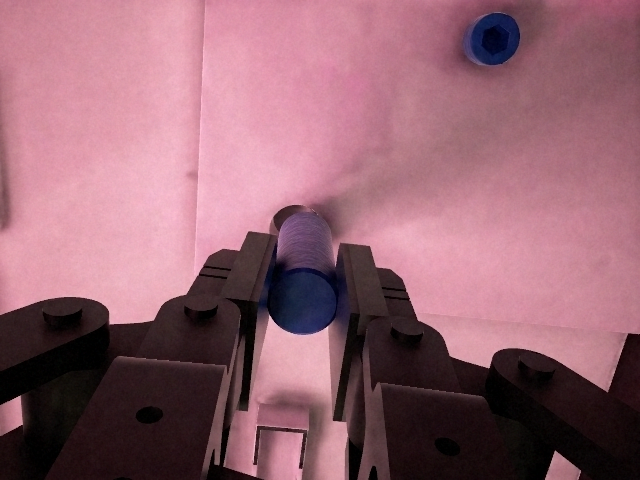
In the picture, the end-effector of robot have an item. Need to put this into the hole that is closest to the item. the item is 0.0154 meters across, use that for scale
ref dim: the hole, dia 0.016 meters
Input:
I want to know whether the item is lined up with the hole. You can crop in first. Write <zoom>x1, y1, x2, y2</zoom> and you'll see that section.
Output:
<zoom>230, 170, 380, 320</zoom>
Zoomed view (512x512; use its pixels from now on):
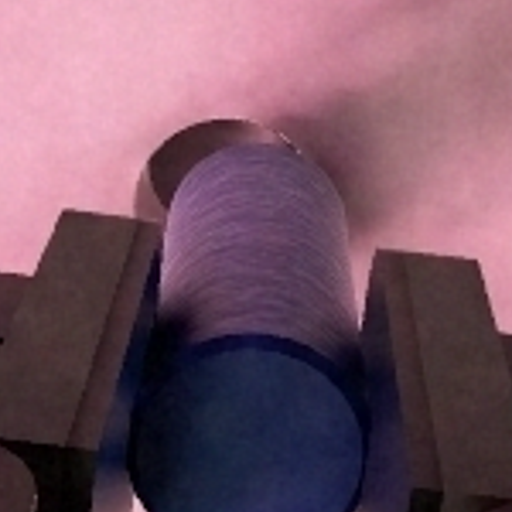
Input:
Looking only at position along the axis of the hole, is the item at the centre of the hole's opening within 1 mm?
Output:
no
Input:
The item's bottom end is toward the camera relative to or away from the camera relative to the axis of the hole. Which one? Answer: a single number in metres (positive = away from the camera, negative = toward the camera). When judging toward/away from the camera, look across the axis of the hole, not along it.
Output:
0.0003
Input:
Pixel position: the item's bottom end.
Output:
[257, 226]
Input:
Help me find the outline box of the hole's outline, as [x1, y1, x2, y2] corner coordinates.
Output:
[136, 120, 318, 292]
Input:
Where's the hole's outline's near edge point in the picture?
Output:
[233, 119]
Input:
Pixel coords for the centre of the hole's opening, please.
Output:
[227, 207]
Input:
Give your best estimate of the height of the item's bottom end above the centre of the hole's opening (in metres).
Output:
0.0037 m
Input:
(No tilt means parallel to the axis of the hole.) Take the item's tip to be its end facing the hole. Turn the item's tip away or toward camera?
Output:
toward
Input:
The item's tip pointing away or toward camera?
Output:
away
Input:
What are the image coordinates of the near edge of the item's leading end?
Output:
[263, 140]
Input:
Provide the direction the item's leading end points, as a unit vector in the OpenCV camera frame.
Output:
[-0.02, -0.29, 0.96]
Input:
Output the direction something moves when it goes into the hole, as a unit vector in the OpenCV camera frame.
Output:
[-0.01, -0.33, 0.94]
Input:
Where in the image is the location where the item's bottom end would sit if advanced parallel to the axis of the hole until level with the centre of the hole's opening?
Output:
[257, 213]
